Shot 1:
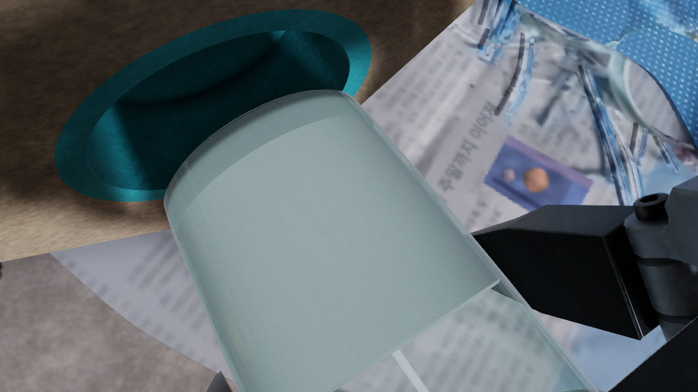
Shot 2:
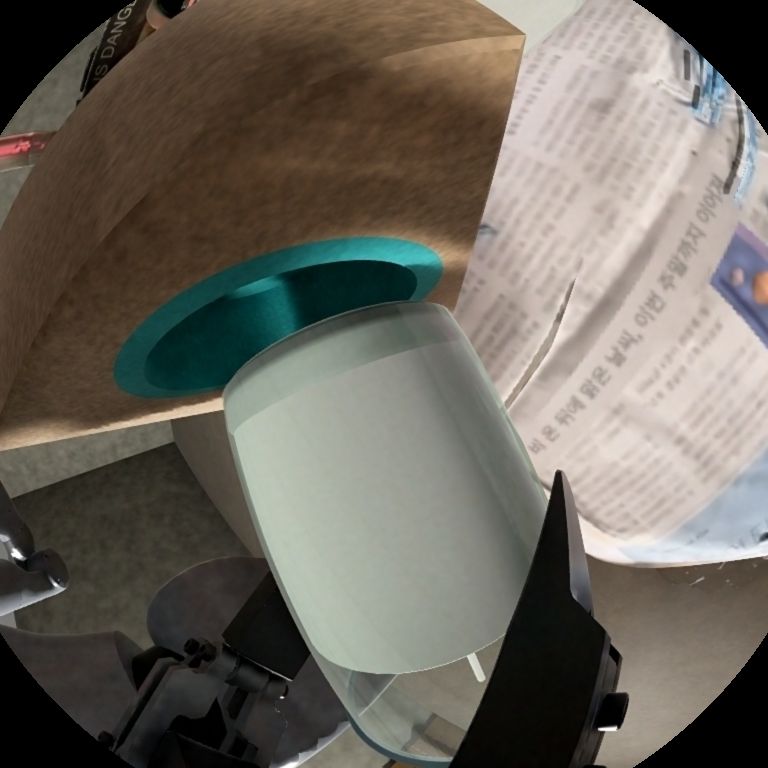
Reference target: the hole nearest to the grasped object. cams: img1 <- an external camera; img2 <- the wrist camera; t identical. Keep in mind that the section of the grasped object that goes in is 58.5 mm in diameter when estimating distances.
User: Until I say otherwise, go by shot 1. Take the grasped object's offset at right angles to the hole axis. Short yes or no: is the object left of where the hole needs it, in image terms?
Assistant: No

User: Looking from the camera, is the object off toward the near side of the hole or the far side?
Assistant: Far side

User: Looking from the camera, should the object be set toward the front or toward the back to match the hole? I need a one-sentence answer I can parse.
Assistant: It should be set toward the front.

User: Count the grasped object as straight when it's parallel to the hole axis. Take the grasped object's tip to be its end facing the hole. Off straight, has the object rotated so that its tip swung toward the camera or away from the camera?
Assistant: Away from the camera

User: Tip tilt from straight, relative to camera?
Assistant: 3° away from the camera.

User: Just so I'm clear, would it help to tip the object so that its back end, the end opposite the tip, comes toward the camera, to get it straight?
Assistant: No

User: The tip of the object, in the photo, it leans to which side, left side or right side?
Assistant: left
